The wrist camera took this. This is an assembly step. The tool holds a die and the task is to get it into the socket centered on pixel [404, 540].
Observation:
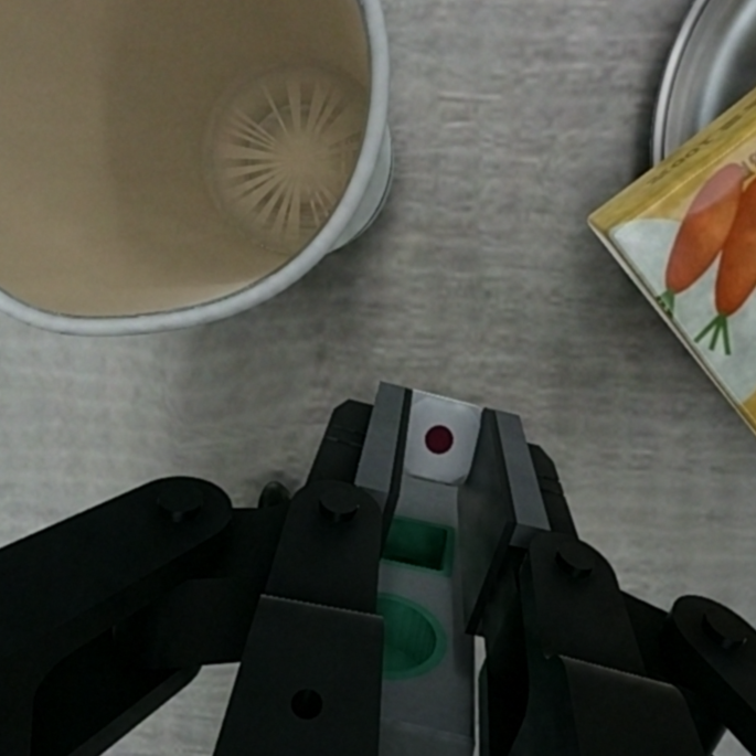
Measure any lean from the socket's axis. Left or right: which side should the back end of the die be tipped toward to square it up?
Left
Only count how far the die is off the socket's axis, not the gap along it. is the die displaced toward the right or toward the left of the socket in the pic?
toward the right
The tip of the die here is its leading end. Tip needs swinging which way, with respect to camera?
Away from the camera.
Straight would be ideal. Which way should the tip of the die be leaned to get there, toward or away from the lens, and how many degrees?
Away from the lens, 13°
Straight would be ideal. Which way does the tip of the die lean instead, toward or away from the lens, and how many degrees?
Toward the lens, 13°
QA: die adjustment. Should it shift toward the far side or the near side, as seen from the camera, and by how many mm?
Far side, 11.8 mm
